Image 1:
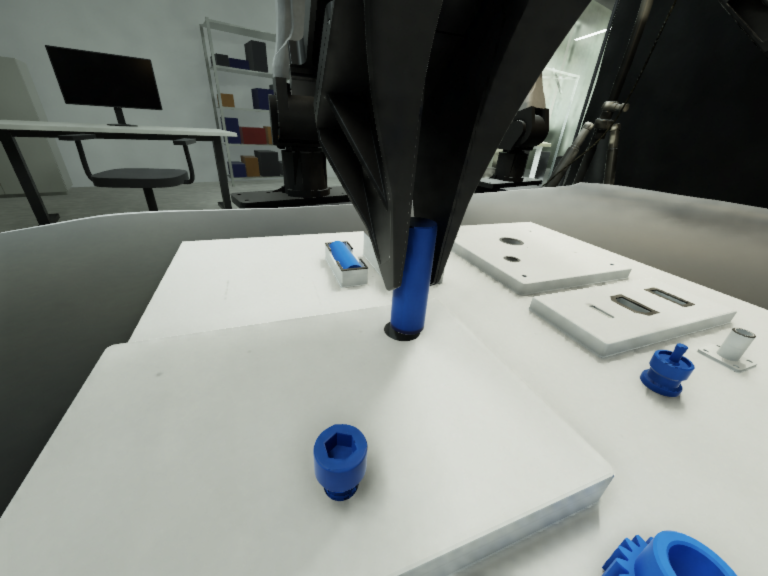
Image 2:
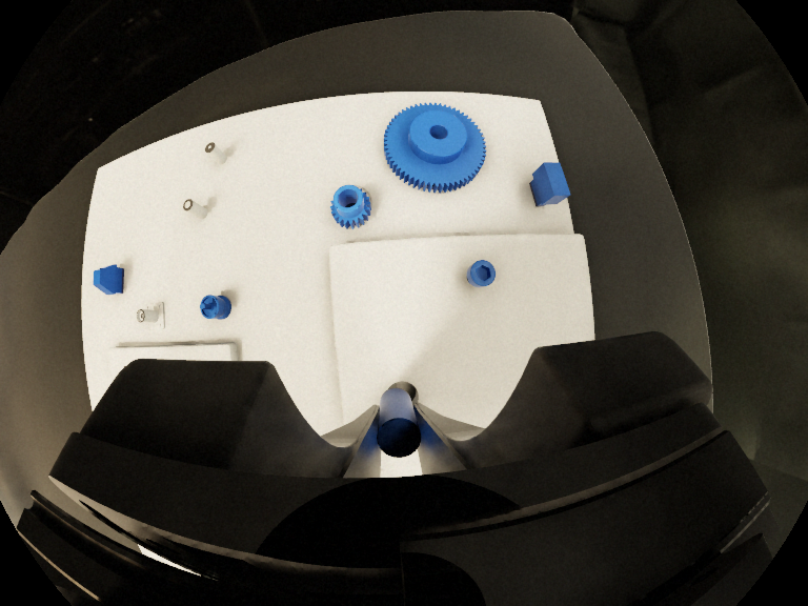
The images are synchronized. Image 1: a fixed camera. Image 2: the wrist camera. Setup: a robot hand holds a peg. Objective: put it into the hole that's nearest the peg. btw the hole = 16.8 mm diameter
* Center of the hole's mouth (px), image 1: (402, 329)
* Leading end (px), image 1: (406, 325)
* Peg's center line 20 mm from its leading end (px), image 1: (411, 288)
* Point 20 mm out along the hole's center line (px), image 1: (405, 292)
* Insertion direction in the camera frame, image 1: [-0.06, 0.89, 0.46]
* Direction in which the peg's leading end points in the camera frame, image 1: [-0.06, 0.89, 0.46]
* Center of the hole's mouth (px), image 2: (402, 397)
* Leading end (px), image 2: (395, 402)
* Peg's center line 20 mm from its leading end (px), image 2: (396, 413)
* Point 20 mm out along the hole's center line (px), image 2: (404, 408)
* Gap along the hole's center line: 0.3 mm
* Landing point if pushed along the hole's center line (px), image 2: (395, 402)
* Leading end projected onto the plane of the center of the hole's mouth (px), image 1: (406, 325)
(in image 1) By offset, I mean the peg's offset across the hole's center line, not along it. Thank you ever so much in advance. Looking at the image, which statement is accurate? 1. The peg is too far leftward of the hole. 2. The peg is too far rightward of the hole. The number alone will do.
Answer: 2
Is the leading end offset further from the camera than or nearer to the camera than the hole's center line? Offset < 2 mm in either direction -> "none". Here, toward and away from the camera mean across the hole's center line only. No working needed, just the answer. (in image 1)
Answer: Further
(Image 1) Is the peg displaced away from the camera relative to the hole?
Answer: Yes
